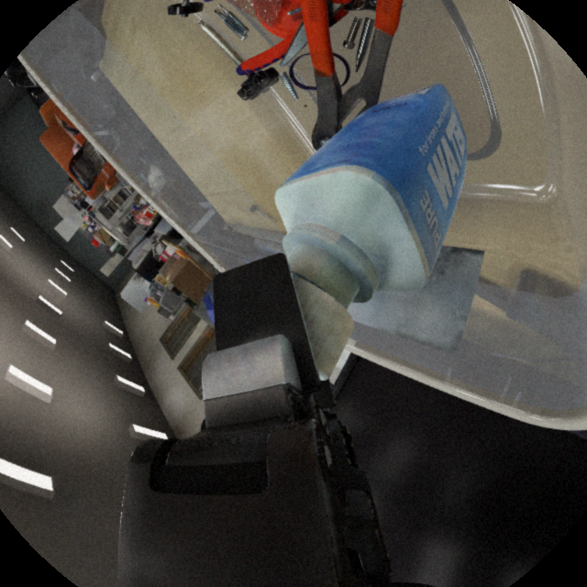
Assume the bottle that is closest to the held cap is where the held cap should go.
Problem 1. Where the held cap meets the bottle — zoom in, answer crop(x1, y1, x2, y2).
crop(220, 200, 400, 380)
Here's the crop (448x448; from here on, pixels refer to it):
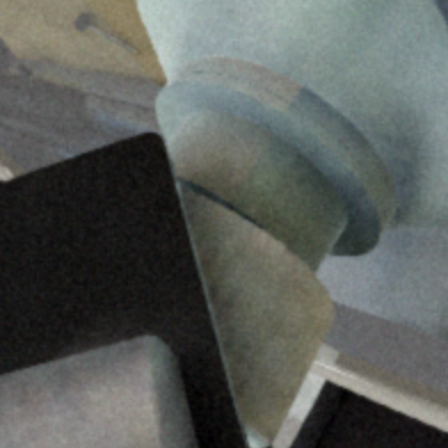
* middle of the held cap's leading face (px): (201, 257)
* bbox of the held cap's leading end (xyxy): [77, 167, 335, 329]
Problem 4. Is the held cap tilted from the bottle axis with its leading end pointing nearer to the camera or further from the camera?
further
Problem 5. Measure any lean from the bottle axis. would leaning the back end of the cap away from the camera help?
yes
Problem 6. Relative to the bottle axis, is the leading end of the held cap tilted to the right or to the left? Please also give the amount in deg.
6.4° left
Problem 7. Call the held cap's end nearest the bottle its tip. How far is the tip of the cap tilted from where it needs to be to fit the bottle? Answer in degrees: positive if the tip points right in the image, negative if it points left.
-6.4°
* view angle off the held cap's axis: 71.9°
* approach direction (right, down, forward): [0.57, -0.78, 0.25]
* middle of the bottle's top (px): (220, 236)
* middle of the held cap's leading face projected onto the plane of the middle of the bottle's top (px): (215, 237)
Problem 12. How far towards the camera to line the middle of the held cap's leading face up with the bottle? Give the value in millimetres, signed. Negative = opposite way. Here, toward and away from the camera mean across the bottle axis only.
+2
